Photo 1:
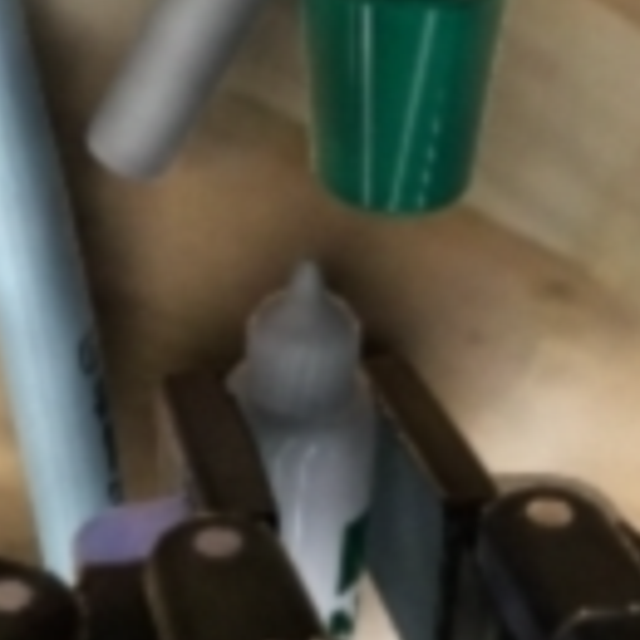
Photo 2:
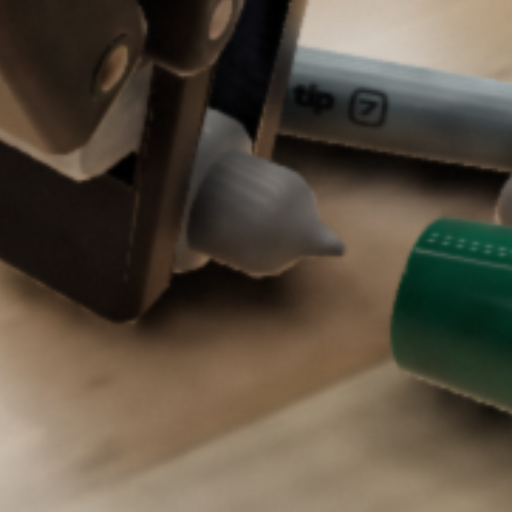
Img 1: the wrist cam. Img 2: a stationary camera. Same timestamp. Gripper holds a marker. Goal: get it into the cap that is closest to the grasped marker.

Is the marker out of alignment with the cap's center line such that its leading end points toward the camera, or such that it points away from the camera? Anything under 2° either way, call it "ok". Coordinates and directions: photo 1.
Away
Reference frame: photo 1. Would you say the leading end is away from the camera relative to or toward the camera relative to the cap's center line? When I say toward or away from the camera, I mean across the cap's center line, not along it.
Away
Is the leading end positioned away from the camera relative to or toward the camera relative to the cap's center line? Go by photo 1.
Away
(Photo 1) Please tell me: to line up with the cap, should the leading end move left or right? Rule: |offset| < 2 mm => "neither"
Right
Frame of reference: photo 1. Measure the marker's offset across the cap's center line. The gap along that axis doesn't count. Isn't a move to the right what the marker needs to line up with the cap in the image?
Yes
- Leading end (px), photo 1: (308, 259)
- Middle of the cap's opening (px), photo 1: (391, 173)
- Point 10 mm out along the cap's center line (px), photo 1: (383, 259)
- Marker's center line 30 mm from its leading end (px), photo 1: (289, 501)
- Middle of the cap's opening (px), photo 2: (423, 293)
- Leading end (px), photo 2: (345, 252)
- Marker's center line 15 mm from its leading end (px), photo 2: (220, 198)
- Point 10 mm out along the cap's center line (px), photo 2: (330, 266)
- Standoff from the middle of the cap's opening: 11.8 mm
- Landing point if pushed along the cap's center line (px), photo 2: (450, 282)
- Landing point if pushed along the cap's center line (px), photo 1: (314, 157)
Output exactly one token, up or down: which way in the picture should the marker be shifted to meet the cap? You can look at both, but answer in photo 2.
down
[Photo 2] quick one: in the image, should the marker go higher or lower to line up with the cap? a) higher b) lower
b
